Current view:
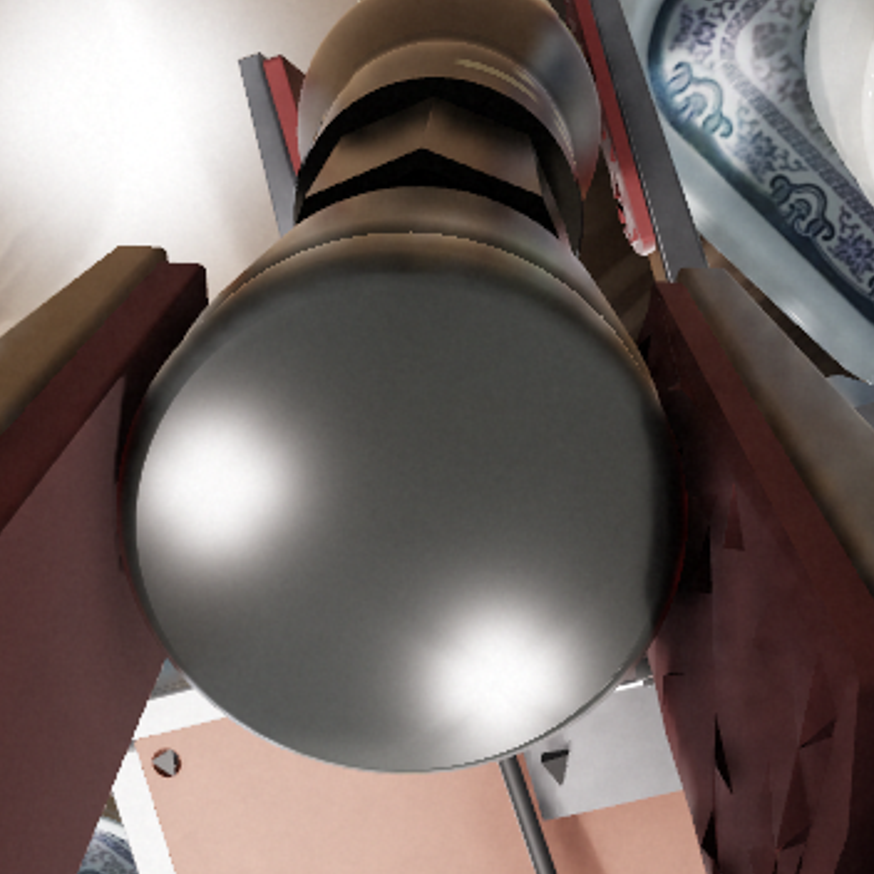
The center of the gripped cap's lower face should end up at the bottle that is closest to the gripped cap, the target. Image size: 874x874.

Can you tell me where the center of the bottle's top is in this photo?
(426, 307)

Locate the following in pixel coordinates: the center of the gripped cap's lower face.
(420, 392)

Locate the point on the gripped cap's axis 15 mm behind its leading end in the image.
(411, 462)

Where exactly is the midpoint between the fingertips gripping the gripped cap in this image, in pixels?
(419, 405)

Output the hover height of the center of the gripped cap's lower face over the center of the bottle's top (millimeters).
7.0

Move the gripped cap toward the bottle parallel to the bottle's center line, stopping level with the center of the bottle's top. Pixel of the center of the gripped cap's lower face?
(424, 357)

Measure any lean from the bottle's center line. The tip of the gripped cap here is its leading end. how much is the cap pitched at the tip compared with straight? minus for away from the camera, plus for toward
-8°

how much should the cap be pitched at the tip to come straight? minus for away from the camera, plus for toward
+8°

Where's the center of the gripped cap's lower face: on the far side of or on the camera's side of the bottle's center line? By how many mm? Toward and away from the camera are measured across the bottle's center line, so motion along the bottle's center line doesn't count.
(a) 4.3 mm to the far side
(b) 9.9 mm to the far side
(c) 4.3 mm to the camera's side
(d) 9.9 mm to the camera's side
a

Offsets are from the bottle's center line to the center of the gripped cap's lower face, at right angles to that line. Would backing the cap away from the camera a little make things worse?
Yes
